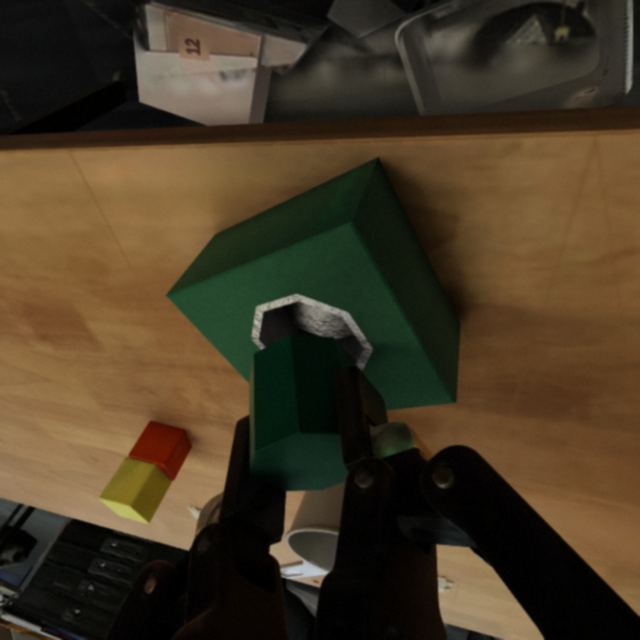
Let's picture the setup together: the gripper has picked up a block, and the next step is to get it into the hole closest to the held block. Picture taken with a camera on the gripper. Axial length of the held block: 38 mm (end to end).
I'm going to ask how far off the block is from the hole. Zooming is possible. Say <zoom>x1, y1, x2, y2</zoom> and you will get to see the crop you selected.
<zoom>140, 230, 410, 500</zoom>
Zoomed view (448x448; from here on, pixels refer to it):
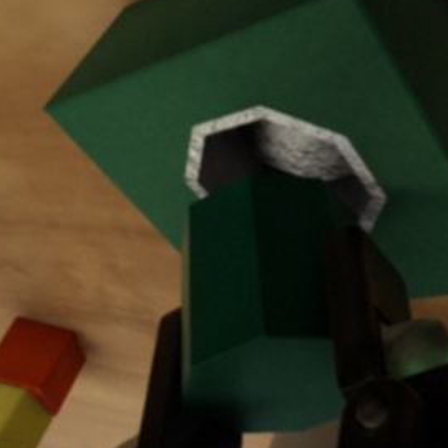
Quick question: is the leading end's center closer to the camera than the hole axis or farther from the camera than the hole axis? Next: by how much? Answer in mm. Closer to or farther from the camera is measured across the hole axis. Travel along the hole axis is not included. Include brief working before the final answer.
Leading end at [268, 231], hole at [280, 188]
Gap along the axis ≈ 9.0 mm
Pushed straight in, it lands at [279, 202]
Its miss has a component of 12.9 px farther from the camera
Scale that way ≈ 2.75 px/mm
Offset = 12.9 / 2.75 = 4.7 mm
So: 4.7 mm farther
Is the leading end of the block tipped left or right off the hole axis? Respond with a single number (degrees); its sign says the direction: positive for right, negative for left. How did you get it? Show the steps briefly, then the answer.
Leading end at [268, 231]
30 mm back along its center line: [281, 352]
If it were straight, that would be at [222, 348]
The difference has a component of 56.5 px right
At about 5.14 px/mm, that's 56.5 / 5.14 = 11.0 mm
Its back end leans asin(11.0 / 30) = 22° that way, so its leading end points left
So: -22
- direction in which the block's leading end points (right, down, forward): [-0.12, -0.70, 0.70]
